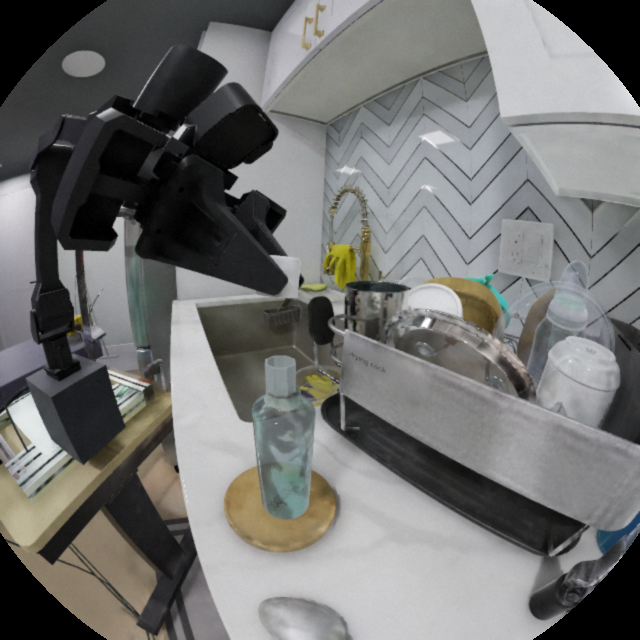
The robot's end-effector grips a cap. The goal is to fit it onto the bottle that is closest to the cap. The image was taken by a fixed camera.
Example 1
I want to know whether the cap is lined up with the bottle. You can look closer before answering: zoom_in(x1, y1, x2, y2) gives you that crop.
zoom_in(190, 200, 370, 380)
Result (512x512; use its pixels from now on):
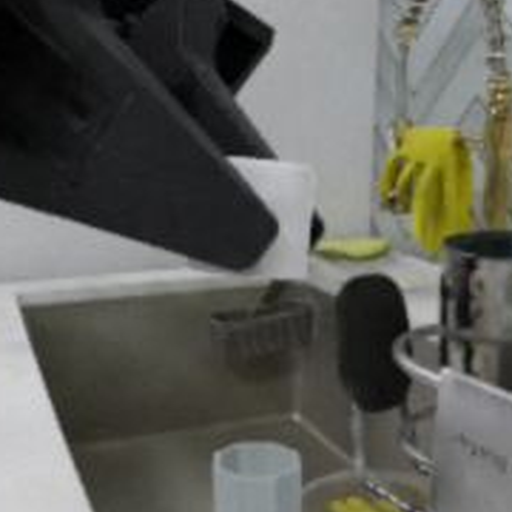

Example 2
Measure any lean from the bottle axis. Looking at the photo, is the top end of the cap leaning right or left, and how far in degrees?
Right, 5°

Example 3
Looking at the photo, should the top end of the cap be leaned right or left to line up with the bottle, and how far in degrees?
Left, 5°

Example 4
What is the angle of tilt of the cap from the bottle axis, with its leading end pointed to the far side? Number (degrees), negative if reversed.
-7

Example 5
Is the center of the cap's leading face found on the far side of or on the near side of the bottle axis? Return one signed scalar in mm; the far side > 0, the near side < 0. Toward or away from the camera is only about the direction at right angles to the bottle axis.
10.7

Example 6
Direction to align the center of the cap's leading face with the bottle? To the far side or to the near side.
near side

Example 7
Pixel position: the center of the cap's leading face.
(246, 272)

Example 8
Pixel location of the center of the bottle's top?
(256, 460)

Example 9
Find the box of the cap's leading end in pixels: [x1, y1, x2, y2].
[187, 266, 305, 279]

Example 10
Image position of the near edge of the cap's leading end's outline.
(246, 277)

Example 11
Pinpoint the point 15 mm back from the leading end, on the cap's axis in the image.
(254, 195)

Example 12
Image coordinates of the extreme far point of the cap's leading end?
(246, 269)

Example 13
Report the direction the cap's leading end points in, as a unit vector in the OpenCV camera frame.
[-0.11, 0.98, 0.14]

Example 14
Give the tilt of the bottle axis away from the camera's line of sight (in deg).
65

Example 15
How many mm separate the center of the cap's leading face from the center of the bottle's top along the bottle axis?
34.4 mm

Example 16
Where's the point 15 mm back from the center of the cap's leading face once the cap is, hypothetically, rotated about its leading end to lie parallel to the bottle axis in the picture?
(247, 195)

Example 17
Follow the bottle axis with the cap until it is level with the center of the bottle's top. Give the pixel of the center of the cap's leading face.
(247, 438)

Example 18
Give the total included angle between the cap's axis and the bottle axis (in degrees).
9
